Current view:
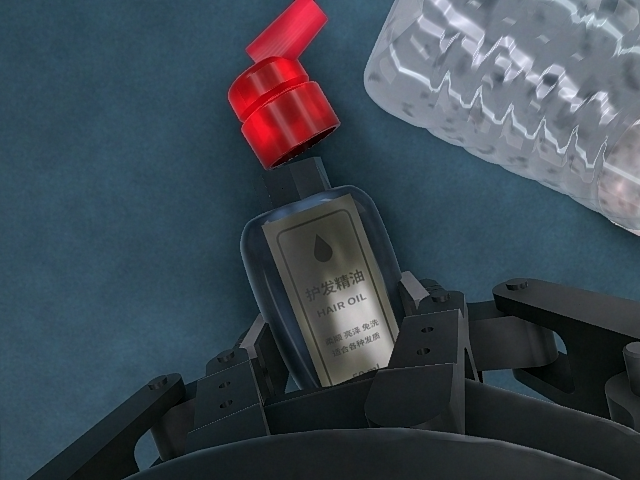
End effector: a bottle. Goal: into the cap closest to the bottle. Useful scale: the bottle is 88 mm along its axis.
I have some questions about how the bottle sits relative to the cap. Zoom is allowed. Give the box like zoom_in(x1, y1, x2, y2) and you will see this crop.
zoom_in(160, 20, 500, 360)
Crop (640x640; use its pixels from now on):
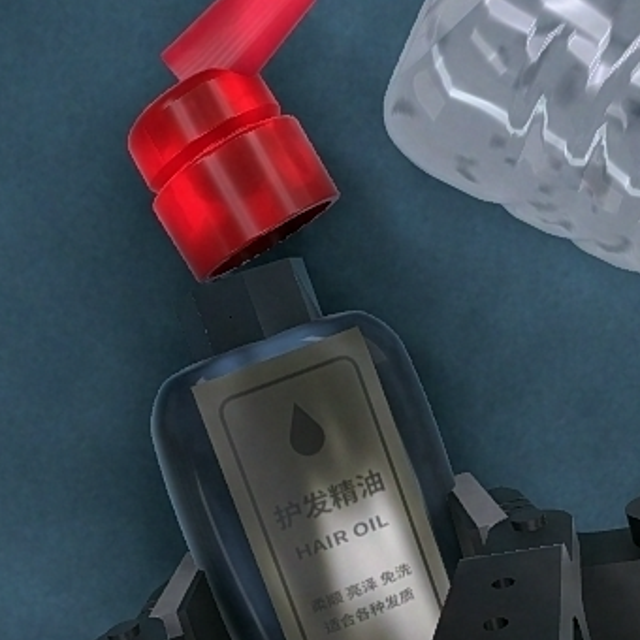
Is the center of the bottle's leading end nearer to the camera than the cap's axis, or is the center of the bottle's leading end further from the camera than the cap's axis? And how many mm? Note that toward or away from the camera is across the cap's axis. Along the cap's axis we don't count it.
Can't tell exactly from this view: somewhere between 12 mm nearer and 3 mm further. I'd look again from closer, or from another side.
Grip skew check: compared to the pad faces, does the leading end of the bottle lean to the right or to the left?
Left
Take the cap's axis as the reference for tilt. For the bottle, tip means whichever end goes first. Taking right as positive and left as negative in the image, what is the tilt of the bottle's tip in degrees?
11°
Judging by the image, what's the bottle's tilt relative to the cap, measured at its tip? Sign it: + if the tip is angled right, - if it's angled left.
11°
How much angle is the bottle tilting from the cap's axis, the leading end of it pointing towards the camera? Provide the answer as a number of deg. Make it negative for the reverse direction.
-1
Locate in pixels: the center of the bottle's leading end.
(237, 279)
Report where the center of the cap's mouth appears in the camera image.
(269, 240)
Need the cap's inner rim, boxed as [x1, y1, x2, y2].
[208, 200, 331, 278]
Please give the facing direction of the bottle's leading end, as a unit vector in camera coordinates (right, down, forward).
[-0.34, -0.93, -0.11]
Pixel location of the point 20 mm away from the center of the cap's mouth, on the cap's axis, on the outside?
(323, 330)
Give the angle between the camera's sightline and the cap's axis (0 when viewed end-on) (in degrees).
84 deg
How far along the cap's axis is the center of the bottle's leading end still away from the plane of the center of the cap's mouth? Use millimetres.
3 mm
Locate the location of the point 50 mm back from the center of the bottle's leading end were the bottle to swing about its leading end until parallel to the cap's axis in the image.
(370, 498)
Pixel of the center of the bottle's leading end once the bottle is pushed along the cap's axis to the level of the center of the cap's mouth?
(228, 265)
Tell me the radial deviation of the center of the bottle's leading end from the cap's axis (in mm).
9 mm
